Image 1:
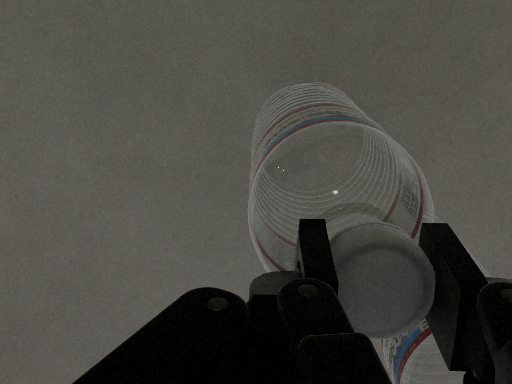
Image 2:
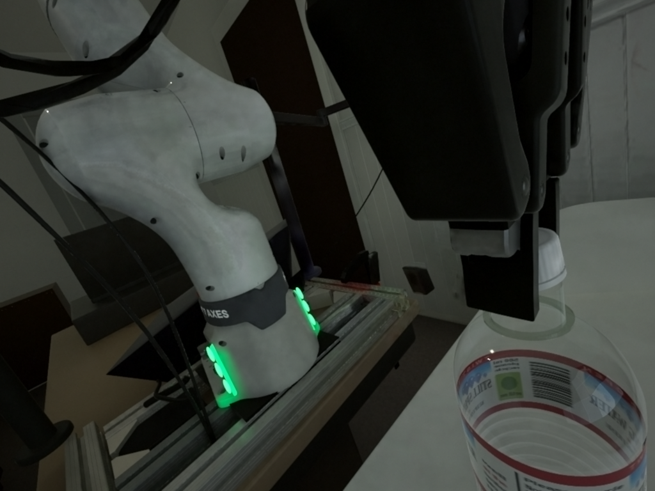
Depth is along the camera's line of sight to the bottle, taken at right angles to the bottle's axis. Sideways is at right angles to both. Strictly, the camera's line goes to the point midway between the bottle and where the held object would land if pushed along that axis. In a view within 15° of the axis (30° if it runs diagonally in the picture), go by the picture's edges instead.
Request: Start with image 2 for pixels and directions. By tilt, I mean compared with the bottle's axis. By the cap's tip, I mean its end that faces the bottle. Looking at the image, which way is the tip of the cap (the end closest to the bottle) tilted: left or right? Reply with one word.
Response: right
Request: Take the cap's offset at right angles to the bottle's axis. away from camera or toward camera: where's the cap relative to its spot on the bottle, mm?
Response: away from camera, 2.4 mm
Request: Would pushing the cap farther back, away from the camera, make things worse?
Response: Yes
